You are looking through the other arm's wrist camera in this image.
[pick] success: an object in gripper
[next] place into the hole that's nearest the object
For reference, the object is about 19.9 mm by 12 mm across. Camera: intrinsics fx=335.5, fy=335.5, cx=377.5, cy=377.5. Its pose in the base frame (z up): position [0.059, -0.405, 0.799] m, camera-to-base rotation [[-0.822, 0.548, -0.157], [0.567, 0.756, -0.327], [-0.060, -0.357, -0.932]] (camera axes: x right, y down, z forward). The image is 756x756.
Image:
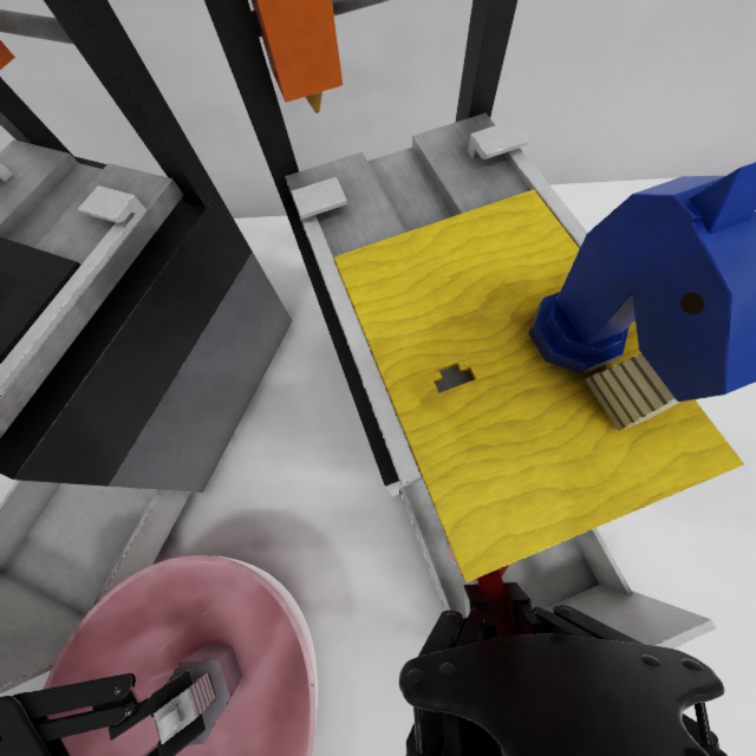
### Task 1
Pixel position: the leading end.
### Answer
(191, 699)
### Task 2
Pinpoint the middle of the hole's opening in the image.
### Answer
(191, 701)
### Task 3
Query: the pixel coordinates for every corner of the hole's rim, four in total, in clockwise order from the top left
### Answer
(166, 702), (208, 672), (216, 699), (173, 732)
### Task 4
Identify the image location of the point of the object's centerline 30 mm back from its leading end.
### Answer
(173, 717)
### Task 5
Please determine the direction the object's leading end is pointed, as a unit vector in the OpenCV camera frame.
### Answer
[-0.20, 0.53, 0.83]
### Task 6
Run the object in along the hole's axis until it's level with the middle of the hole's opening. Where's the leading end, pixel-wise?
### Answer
(195, 694)
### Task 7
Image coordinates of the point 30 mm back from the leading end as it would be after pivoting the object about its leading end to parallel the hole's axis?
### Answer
(178, 714)
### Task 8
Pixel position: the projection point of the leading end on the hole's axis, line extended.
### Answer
(187, 706)
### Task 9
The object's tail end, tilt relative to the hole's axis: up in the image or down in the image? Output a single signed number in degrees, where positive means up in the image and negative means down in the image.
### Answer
-1
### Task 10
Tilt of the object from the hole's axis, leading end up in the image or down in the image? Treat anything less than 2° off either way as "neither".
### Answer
neither
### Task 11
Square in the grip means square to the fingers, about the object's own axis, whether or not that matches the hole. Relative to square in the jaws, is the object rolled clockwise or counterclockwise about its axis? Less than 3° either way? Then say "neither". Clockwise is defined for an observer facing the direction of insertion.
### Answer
neither
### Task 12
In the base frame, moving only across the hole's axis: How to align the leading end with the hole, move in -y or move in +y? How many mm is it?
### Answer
+y, 1.5 mm
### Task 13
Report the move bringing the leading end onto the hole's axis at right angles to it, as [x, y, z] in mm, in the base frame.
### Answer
[2.2, 1.5, 0.9]
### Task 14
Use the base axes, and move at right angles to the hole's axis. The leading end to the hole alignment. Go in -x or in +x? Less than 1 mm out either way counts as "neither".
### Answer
+x
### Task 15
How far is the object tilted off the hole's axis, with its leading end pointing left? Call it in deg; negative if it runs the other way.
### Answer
-4
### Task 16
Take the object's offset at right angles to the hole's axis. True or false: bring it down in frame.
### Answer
True
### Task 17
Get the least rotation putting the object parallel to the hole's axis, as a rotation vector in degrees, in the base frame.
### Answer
[-1, -4, 0]
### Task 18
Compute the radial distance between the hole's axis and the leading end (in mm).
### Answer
2.8 mm
